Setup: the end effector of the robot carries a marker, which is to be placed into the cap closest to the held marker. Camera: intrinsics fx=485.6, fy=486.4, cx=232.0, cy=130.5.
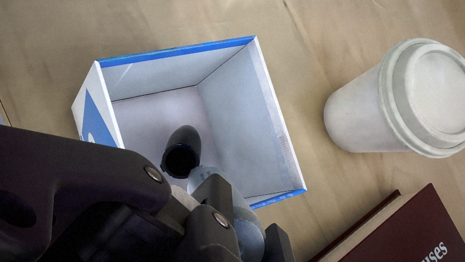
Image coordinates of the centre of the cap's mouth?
(180,162)
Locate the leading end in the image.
(202,180)
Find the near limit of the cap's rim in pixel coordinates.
(183,147)
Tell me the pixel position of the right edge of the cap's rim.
(195,164)
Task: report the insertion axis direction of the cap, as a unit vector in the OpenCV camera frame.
[-0.01, -0.31, 0.95]
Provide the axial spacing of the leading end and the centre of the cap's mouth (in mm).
28
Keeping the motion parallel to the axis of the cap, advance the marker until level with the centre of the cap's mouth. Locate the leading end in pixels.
(204,160)
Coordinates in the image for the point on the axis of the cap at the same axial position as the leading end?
(175,182)
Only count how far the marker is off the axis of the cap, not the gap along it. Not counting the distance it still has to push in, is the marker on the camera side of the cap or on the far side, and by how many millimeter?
On the camera side, 4 mm.
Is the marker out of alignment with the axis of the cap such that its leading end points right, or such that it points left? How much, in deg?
3.8° left
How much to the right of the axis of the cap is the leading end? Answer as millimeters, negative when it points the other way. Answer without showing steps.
+14
